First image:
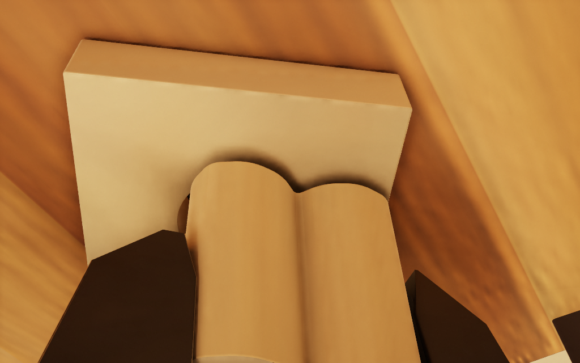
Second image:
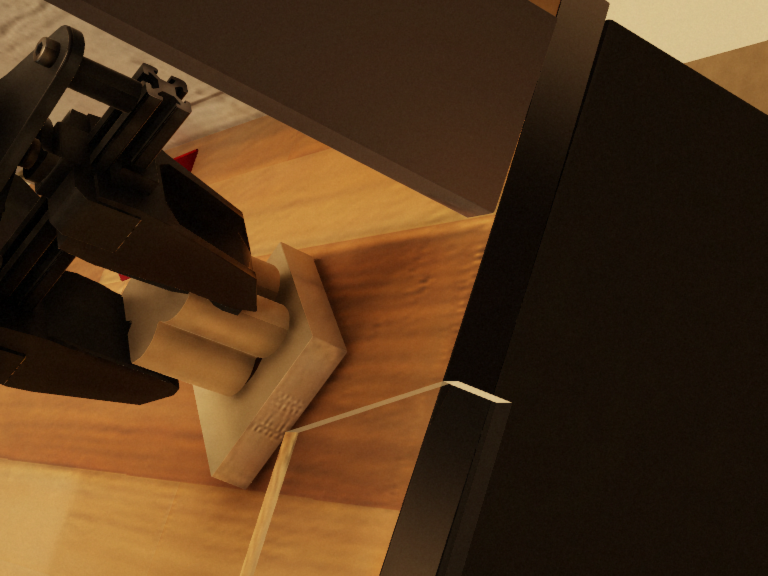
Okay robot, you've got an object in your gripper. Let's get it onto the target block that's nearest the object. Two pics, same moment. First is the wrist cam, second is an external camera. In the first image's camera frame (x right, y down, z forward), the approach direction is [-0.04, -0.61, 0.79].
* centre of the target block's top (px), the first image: (235, 224)
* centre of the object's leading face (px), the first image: (277, 233)
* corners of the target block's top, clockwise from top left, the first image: (61, 72), (419, 101), (355, 330), (92, 319)
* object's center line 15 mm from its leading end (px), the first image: (279, 328)
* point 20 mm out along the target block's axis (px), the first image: (229, 339)
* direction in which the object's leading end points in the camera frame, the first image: [-0.04, -0.71, 0.70]
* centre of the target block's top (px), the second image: (246, 355)
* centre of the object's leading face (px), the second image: (251, 330)
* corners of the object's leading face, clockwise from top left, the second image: (276, 256), (293, 332), (226, 406), (212, 329)
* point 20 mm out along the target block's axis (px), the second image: (171, 323)
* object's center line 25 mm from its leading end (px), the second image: (158, 295)
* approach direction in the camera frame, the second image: [0.81, 0.39, 0.44]
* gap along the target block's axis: 2.2 mm
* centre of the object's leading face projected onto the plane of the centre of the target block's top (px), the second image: (259, 334)
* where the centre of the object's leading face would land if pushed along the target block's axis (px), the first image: (276, 223)
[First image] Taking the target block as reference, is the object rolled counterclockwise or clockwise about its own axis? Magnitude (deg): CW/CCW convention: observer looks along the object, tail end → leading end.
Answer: clockwise, 11°
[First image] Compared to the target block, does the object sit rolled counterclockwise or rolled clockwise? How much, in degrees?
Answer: clockwise, 11°
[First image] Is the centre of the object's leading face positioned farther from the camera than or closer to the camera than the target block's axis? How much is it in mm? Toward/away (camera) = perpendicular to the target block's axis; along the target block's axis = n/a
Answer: closer, 0.3 mm
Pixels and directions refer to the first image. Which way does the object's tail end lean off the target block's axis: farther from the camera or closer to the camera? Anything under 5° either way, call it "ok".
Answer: farther
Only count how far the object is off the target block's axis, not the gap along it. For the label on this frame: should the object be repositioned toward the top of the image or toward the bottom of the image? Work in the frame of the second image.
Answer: Bottom
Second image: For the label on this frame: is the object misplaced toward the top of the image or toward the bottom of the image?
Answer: Top
